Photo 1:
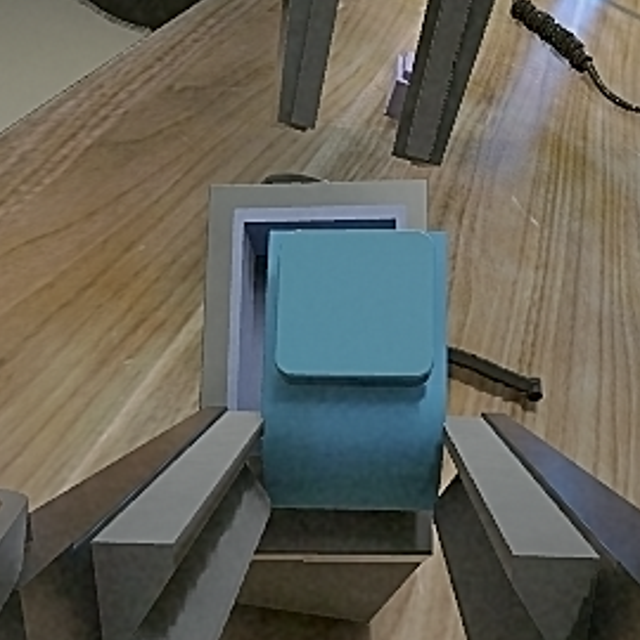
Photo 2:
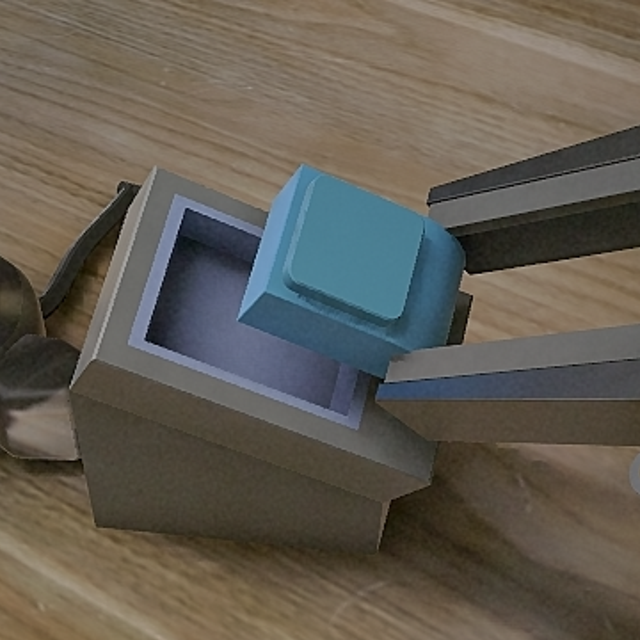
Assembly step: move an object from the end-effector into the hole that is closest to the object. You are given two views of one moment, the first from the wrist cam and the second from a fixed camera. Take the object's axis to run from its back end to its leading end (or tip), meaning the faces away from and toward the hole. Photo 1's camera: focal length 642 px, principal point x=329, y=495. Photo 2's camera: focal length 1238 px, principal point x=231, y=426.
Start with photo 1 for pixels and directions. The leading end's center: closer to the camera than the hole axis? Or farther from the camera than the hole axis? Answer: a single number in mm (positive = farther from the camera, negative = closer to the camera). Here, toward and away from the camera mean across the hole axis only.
-18
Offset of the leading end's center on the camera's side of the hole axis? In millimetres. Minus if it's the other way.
+18
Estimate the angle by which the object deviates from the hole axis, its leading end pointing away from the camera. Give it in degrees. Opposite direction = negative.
-1
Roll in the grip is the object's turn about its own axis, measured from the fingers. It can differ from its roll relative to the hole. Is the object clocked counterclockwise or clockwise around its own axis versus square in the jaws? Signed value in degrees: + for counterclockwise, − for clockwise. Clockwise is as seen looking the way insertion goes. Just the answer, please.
0
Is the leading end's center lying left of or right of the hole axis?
Right
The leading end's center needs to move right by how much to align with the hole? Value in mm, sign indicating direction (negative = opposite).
-6
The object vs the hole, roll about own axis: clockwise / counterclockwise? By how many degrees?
1° clockwise
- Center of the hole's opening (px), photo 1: x=317, y=327
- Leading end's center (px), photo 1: x=354, y=393
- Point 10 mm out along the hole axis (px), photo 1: x=313, y=306
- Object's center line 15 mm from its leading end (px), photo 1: x=354, y=365
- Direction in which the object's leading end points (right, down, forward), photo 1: [0.04, 0.17, 0.98]
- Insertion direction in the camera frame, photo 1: [0.06, 0.15, 0.99]
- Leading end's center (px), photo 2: x=350, y=298
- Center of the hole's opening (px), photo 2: x=266, y=312
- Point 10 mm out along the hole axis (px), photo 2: x=281, y=298
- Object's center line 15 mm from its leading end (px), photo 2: x=376, y=274
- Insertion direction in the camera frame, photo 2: [-0.31, 0.22, 0.93]
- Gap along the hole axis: 6 mm
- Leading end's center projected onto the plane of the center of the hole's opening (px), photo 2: x=340, y=305
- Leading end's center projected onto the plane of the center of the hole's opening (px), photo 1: x=355, y=401
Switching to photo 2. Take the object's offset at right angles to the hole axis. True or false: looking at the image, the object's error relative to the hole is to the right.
True
